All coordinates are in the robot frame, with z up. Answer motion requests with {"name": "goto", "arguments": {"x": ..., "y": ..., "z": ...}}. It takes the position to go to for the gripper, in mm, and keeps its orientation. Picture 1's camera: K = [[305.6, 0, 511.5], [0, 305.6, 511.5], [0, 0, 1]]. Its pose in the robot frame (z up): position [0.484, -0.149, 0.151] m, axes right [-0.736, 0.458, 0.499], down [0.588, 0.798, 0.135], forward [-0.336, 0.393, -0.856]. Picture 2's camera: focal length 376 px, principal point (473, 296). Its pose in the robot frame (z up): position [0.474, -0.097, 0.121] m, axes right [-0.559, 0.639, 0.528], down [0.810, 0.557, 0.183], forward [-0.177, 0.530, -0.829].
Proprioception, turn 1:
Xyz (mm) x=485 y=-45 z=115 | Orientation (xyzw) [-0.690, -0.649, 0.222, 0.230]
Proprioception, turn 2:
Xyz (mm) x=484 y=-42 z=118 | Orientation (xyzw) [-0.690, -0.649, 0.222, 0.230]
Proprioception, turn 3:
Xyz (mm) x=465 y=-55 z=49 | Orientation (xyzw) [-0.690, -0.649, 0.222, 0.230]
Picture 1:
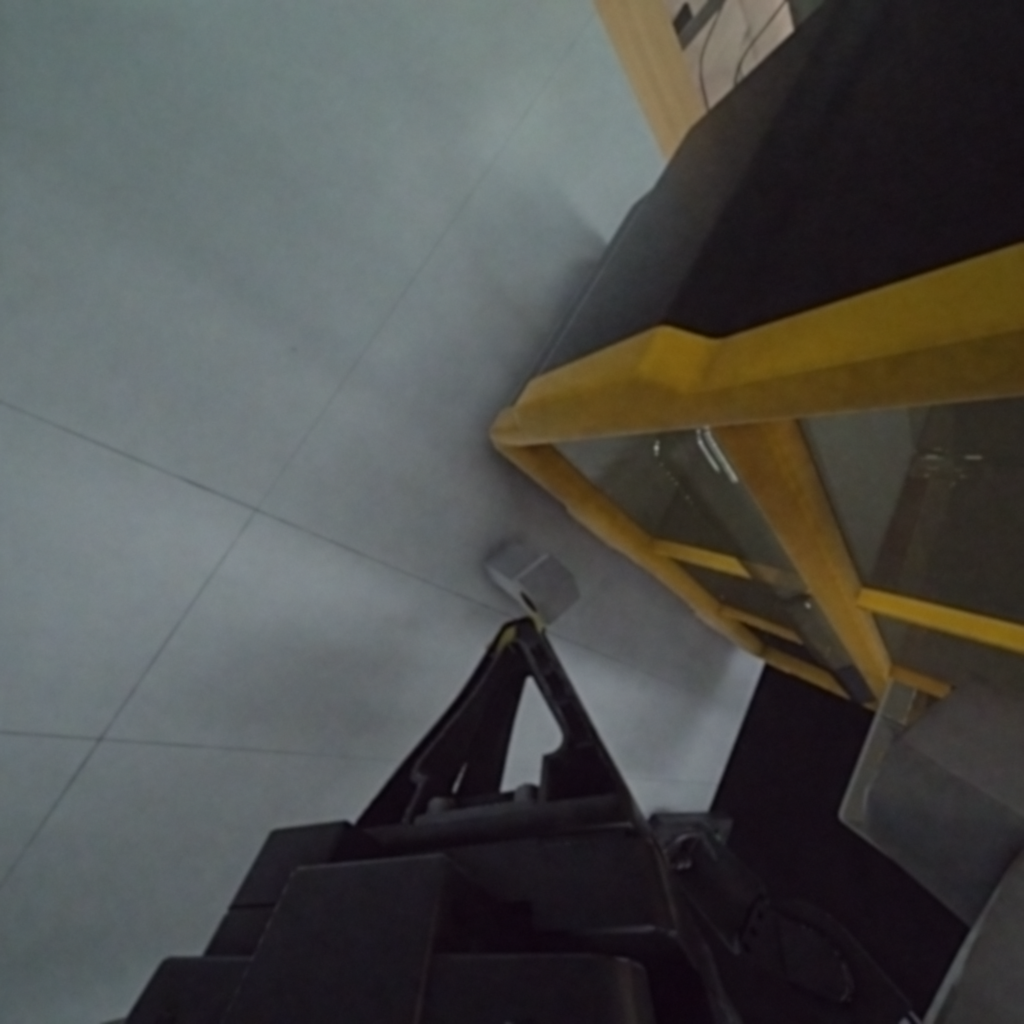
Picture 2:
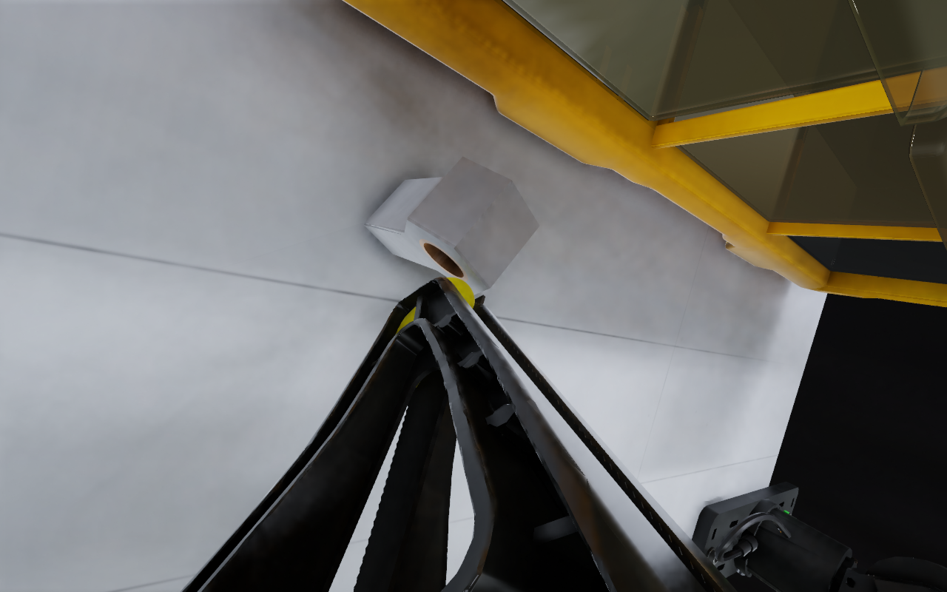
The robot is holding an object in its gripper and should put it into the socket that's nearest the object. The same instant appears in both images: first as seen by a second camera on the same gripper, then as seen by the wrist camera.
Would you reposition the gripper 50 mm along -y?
{"name": "goto", "arguments": {"x": 465, "y": -105, "z": 49}}
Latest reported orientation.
[-0.690, -0.649, 0.222, 0.230]
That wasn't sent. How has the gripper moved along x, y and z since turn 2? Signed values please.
x=-19 y=-13 z=-69
